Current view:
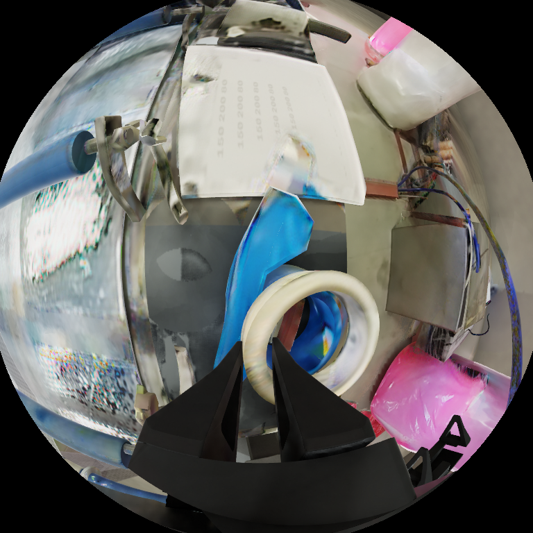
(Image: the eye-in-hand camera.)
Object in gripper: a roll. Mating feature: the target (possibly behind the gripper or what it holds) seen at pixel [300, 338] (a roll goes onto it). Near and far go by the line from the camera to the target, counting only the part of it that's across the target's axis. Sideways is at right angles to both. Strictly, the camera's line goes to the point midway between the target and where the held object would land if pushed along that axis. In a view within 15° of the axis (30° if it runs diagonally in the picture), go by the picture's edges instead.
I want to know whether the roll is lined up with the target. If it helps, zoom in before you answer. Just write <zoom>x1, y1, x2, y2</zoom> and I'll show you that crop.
<zoom>220, 210, 430, 420</zoom>
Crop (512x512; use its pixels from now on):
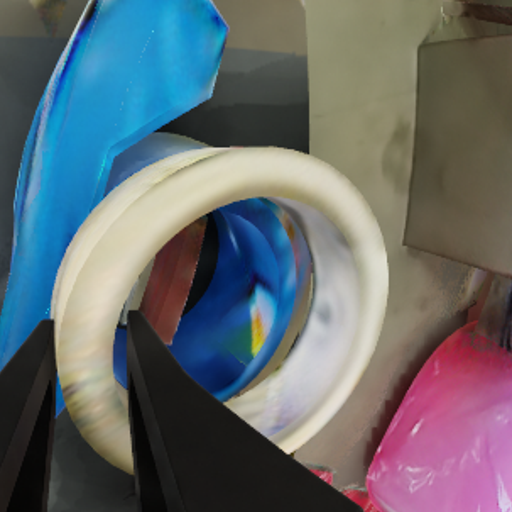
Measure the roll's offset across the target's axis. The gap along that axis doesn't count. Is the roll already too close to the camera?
Yes
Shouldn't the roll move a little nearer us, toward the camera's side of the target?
No
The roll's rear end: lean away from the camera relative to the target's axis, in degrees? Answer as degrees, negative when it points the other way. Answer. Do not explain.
-1
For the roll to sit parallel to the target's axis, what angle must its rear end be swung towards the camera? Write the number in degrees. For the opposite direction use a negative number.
-1
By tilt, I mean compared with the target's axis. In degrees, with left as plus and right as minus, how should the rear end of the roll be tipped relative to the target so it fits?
+4°
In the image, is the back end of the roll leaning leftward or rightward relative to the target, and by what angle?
Rightward, 4°
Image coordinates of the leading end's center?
(216, 307)
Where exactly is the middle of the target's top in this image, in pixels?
(194, 313)
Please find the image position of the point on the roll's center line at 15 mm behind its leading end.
(241, 324)
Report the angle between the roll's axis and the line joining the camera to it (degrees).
34
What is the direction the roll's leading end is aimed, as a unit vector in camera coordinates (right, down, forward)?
[-0.26, 0.01, 0.96]
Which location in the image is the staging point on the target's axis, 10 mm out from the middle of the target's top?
(206, 325)
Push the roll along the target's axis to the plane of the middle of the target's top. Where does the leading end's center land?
(195, 288)
